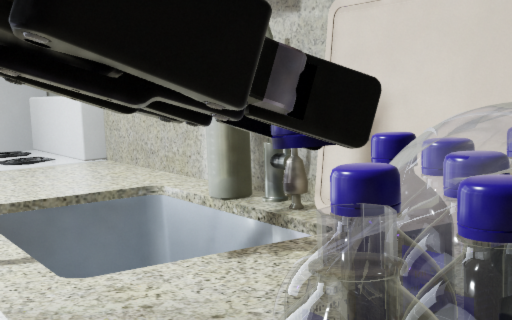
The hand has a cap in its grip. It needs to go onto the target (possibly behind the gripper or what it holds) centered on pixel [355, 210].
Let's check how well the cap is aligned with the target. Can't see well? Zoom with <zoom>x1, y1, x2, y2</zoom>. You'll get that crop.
<zoom>190, 60, 400, 270</zoom>
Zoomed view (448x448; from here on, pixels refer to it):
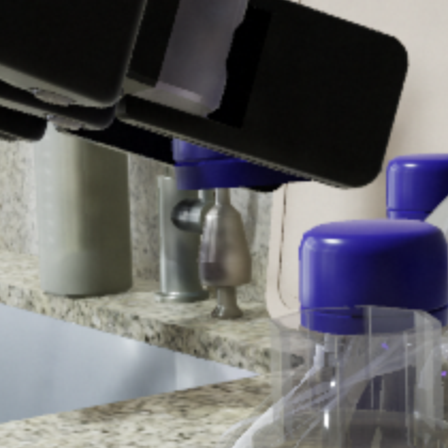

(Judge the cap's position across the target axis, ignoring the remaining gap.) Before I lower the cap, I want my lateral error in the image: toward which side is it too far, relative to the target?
The left.

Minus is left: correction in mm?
10.4 mm

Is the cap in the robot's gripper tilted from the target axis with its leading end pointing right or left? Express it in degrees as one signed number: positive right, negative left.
3

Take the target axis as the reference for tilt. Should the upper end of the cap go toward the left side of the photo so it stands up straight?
No

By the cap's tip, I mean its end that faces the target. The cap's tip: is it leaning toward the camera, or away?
toward

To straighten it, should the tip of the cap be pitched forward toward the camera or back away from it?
The tip should be pitched back away from the camera.
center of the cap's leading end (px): (279, 180)
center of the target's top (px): (353, 320)
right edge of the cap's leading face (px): (383, 171)
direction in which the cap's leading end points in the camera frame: [0.09, 0.99, 0.05]
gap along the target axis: 21.4 mm
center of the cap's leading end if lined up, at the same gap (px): (349, 178)
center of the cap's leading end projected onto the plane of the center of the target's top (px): (284, 321)
